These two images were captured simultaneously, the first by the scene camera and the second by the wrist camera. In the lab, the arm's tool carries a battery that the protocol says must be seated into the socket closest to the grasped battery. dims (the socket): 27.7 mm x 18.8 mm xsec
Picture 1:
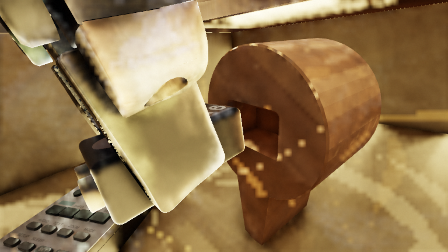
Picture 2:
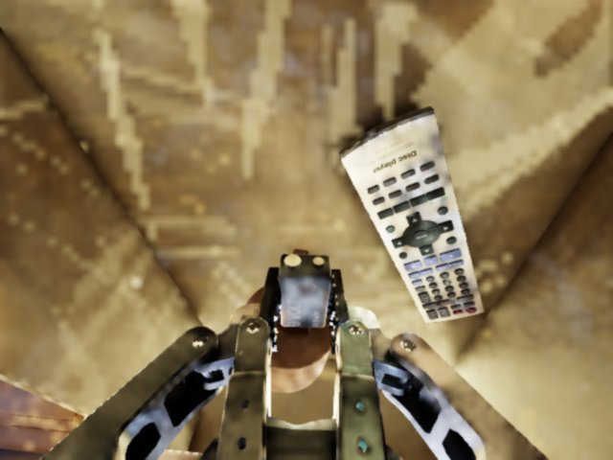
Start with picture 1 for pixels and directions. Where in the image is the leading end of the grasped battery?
(220, 123)

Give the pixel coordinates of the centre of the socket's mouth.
(249, 127)

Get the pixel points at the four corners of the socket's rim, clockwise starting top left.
(226, 98), (279, 112), (277, 161), (229, 137)

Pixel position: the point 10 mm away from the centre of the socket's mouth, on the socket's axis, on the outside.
(230, 135)

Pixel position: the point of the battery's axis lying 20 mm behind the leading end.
(176, 143)

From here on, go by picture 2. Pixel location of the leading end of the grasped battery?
(303, 315)

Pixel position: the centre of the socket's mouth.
(290, 317)

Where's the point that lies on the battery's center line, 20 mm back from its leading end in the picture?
(304, 295)

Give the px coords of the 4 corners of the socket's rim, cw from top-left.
(271, 302), (312, 308), (310, 335), (265, 328)

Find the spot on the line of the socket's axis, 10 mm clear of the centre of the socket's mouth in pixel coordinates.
(291, 309)

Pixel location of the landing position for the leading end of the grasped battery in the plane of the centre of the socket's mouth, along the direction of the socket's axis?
(301, 322)

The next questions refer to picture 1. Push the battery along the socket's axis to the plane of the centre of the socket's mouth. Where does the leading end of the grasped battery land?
(236, 118)

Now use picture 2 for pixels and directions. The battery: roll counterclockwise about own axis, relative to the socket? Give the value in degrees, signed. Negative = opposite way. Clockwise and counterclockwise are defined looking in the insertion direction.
5

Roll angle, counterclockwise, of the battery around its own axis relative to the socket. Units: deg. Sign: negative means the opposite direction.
5

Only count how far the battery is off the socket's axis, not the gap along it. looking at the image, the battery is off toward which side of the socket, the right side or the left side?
the right side

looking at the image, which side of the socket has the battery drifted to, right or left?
right

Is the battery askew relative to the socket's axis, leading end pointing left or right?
Right

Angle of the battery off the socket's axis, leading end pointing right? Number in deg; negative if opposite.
5

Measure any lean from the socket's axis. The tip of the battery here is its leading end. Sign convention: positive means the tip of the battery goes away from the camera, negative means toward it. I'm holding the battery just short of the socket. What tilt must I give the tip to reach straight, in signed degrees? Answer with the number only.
2

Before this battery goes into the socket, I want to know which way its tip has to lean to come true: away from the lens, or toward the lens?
Away from the lens

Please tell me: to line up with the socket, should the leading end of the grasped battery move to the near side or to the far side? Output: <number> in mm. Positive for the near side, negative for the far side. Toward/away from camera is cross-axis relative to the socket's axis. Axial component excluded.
-2

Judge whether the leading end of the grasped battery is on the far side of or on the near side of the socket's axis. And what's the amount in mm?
2 mm to the near side

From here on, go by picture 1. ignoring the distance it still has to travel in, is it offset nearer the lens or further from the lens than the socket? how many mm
further from the lens, 6 mm
